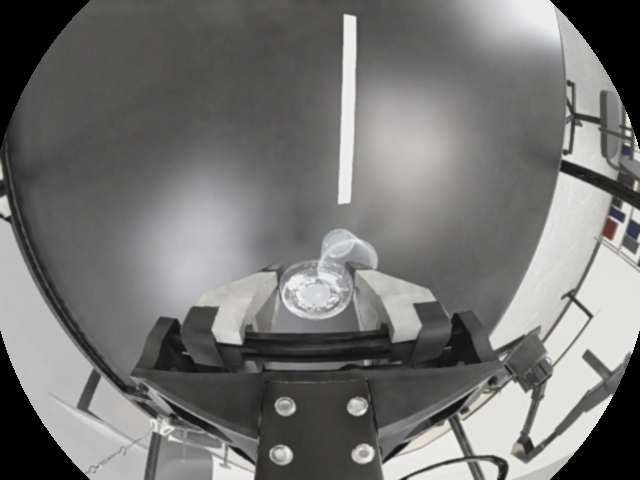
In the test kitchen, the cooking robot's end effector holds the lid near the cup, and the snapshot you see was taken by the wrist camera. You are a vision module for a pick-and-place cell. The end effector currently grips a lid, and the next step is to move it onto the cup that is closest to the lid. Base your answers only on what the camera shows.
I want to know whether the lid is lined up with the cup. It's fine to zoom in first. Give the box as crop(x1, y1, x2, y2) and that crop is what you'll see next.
crop(210, 190, 430, 410)
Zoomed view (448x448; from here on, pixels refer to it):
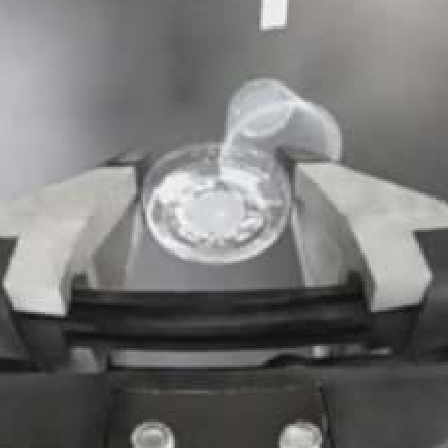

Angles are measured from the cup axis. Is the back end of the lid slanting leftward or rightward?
It slants leftward.

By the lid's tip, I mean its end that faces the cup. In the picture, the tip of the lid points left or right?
right
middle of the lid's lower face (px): [216, 202]
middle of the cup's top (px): [282, 157]
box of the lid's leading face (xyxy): [141, 140, 291, 251]
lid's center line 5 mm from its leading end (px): [216, 213]
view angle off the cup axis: 37°
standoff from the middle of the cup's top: 15.3 mm
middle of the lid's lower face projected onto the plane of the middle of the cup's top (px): [211, 173]
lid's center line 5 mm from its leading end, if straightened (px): [218, 212]
